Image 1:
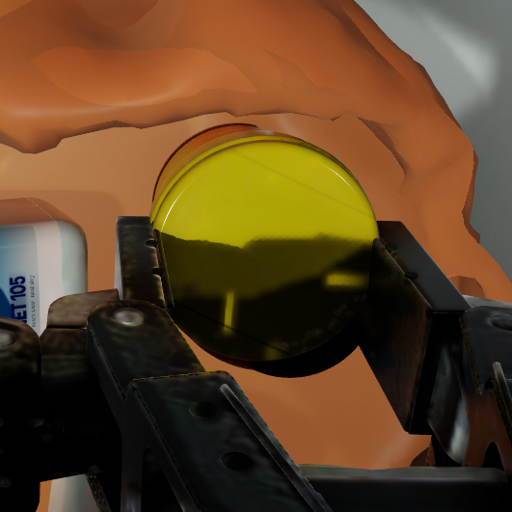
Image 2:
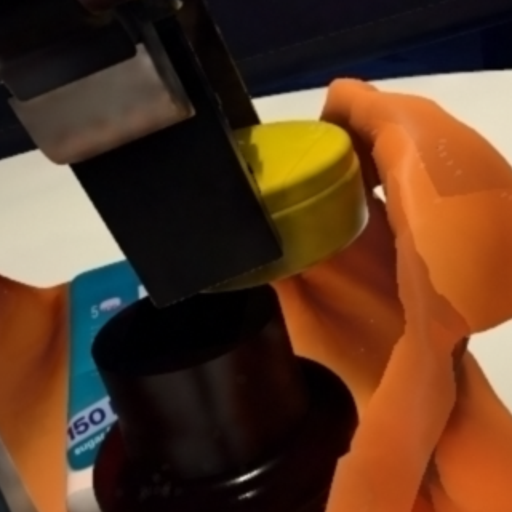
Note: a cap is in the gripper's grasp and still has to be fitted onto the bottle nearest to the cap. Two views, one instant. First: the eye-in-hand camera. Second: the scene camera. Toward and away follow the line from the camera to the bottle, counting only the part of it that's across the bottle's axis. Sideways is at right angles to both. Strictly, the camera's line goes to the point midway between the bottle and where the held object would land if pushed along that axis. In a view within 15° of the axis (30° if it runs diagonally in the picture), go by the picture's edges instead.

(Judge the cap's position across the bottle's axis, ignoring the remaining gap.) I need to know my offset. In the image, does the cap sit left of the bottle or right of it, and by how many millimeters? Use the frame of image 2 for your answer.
Right of it, 16.7 mm
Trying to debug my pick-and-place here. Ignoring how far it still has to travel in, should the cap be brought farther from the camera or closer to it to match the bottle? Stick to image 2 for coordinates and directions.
Closer
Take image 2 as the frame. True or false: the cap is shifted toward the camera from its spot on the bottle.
False
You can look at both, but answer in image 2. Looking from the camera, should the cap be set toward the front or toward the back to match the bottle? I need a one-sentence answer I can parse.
It should be set toward the front.
